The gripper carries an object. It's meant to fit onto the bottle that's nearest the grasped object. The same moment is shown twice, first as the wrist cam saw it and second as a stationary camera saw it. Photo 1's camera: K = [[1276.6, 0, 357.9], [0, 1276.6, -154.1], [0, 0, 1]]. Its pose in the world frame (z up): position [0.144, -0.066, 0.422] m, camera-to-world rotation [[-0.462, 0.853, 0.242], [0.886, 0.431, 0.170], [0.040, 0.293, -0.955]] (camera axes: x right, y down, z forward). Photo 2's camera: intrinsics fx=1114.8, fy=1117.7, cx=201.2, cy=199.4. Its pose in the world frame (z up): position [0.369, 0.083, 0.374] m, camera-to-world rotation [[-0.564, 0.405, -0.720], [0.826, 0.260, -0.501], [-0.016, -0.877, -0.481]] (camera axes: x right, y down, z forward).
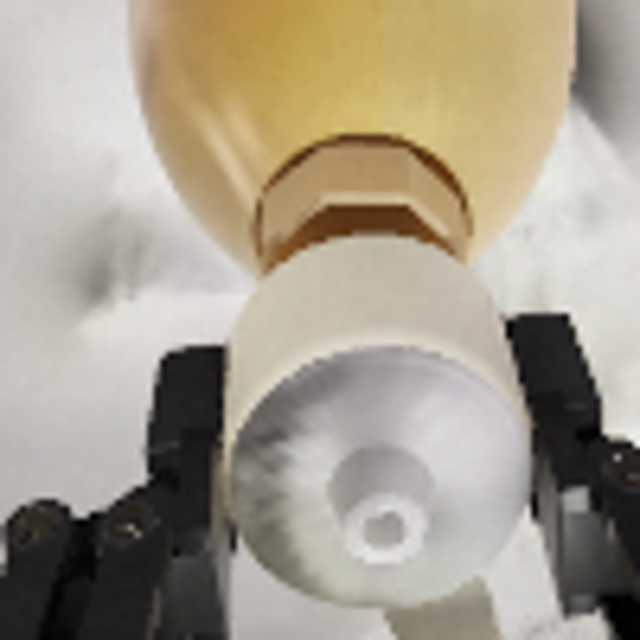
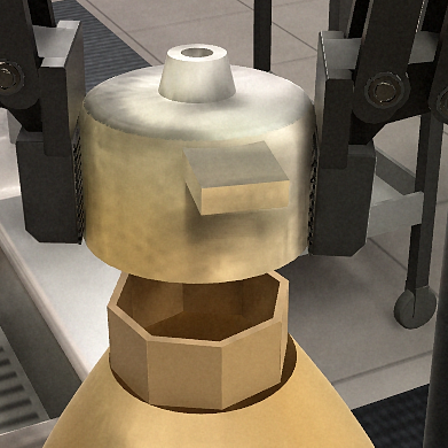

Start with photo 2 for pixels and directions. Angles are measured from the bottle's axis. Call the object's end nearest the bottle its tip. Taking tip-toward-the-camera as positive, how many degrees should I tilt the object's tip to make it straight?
-5 degrees

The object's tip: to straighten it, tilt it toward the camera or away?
Away, by 5°.

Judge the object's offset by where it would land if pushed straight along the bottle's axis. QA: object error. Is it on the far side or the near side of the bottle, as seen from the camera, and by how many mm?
Near side, 1.9 mm

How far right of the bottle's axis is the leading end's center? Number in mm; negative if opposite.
-0.1

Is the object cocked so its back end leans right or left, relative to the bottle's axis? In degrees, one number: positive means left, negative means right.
-1
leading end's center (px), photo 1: [368, 357]
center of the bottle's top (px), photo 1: [363, 285]
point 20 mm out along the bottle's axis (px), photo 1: [371, 384]
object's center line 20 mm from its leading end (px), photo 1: [377, 459]
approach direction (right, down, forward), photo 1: [-0.04, -0.29, 0.96]
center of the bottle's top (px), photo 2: [199, 293]
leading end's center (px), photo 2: [197, 235]
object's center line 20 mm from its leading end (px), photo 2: [196, 118]
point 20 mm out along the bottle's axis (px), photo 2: [197, 189]
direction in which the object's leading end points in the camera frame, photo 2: [0.00, 0.91, 0.40]
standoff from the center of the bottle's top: 12.5 mm
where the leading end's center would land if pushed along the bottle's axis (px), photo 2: [198, 299]
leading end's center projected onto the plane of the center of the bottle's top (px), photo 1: [364, 297]
